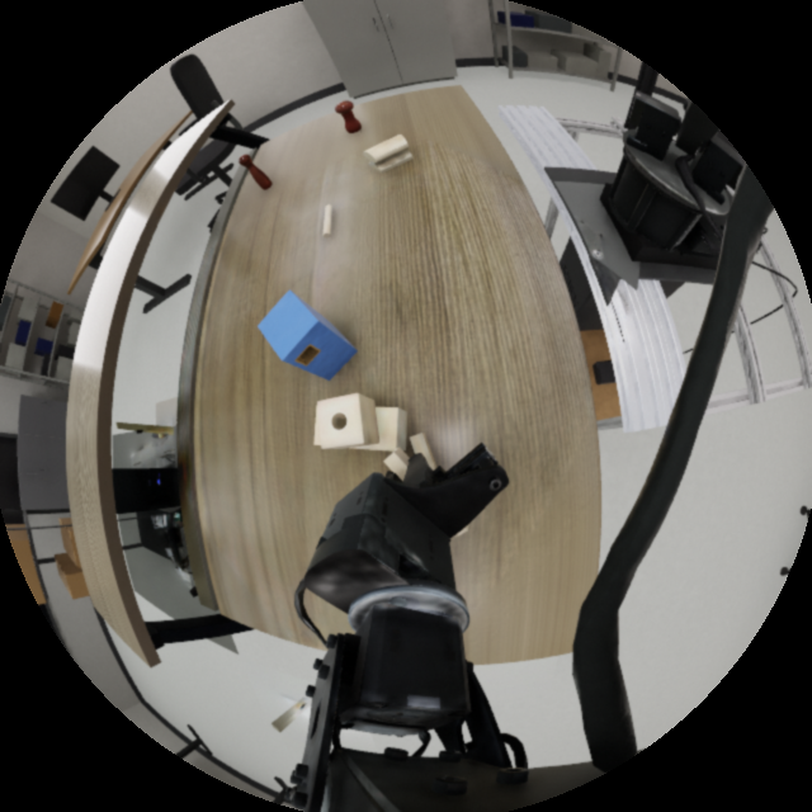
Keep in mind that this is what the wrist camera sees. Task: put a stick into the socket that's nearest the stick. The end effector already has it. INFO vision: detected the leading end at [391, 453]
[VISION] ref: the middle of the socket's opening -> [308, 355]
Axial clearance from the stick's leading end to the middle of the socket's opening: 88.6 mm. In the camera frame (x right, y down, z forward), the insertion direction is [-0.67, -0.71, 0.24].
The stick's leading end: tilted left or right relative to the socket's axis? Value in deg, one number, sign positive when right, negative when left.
-1

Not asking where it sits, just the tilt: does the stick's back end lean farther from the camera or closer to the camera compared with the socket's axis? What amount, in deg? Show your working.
If it were straight, the stick would be seen about 81° from end-on
It's seen about 93° from end-on
Its back end leans 93 - 81 = 12° farther from the camera, so its leading end points closer to the camera
Answer: 12° farther

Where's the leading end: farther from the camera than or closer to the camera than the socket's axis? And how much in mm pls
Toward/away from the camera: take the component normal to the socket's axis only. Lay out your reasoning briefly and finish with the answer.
Leading end at [391, 453], socket at [308, 355]
Gap along the axis ≈ 88.6 mm
Pushed straight in, it lands at [311, 360]
Its miss has a component of 5.5 px farther from the camera
Scale that way ≈ 0.77 px/mm
Offset = 5.5 / 0.77 = 7.1 mm
Answer: 7.1 mm farther

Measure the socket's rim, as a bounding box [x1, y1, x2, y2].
[296, 345, 319, 364]

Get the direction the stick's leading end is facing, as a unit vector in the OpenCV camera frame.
[-0.67, -0.74, 0.04]

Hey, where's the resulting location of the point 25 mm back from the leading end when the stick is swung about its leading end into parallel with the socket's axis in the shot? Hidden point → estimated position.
[418, 484]

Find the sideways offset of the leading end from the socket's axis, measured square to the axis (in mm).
7.1
